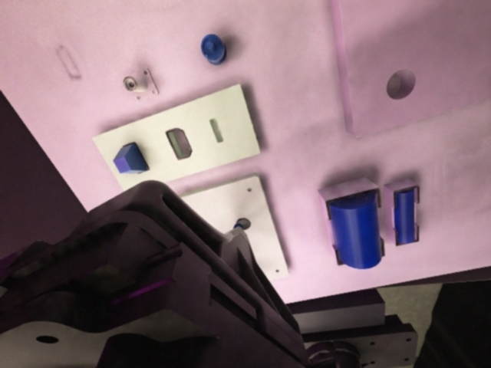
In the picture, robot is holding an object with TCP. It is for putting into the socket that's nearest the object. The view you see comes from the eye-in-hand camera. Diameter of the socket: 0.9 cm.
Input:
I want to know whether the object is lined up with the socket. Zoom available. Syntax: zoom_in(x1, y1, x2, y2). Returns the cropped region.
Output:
zoom_in(170, 190, 270, 290)
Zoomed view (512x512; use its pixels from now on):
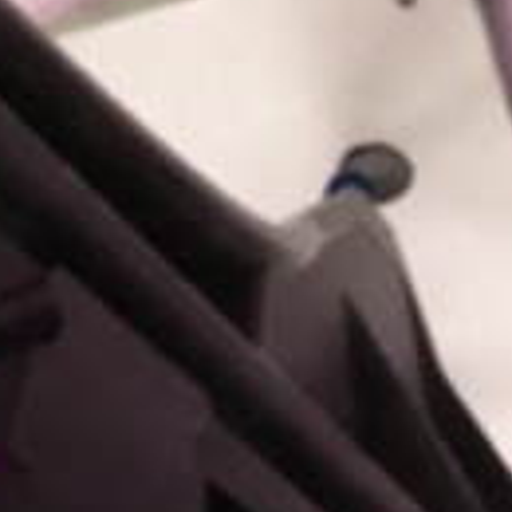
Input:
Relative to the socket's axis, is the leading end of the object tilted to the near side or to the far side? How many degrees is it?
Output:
Hard to tell from this view: somewhere between 21° to the near side and 13° to the far side. I'd look again from closer, or from another side.
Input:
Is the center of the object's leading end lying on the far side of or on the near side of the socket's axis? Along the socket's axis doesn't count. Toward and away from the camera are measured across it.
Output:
far side
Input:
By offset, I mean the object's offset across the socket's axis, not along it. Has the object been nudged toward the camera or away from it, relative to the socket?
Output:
Away from it
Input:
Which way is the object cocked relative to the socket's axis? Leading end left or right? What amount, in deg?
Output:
Unclear from this view: somewhere between 6° left and 28° right. I'd look again from closer, or from another side.
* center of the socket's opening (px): (375, 174)
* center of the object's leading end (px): (349, 191)
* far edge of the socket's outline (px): (373, 196)
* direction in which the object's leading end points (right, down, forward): [0.10, -0.25, 0.96]
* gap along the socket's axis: 0.18 cm
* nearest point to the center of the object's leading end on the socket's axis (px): (374, 180)
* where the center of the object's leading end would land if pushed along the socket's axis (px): (350, 185)
